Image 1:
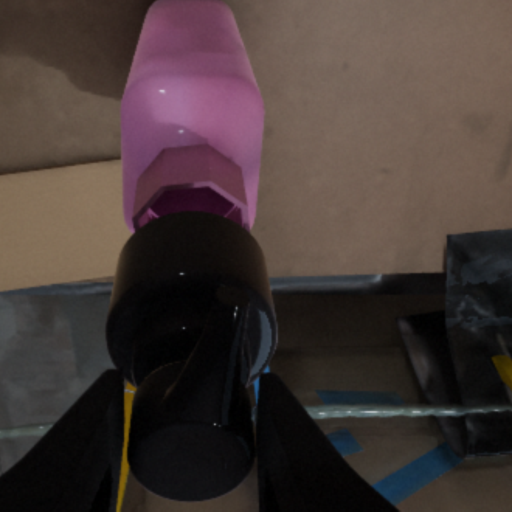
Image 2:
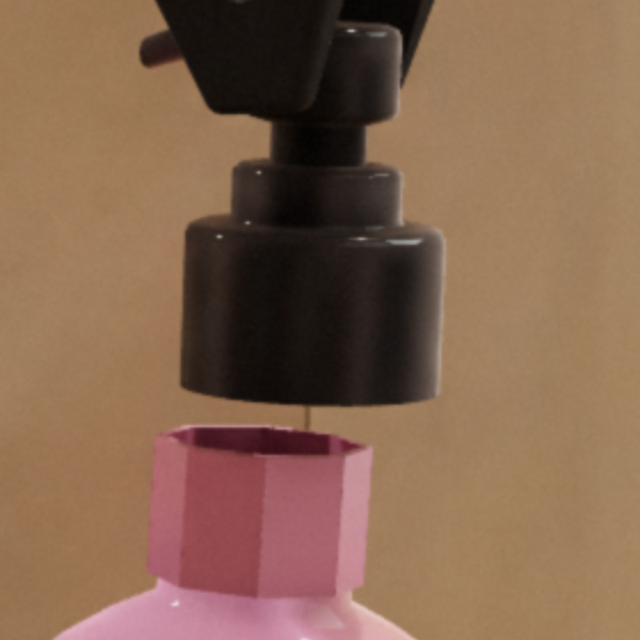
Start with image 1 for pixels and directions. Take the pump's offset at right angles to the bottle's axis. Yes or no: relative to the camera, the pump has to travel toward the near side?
Yes
